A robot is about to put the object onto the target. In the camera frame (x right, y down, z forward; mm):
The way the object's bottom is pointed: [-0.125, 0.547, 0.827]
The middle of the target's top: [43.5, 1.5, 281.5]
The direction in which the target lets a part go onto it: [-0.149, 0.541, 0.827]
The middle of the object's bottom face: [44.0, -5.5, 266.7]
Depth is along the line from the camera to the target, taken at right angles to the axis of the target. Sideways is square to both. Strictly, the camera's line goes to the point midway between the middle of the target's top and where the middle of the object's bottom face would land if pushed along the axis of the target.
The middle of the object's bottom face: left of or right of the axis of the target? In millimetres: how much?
1 mm left

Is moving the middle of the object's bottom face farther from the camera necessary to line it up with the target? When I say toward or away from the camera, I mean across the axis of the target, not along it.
Yes

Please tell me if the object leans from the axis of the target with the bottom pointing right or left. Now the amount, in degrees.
1° right
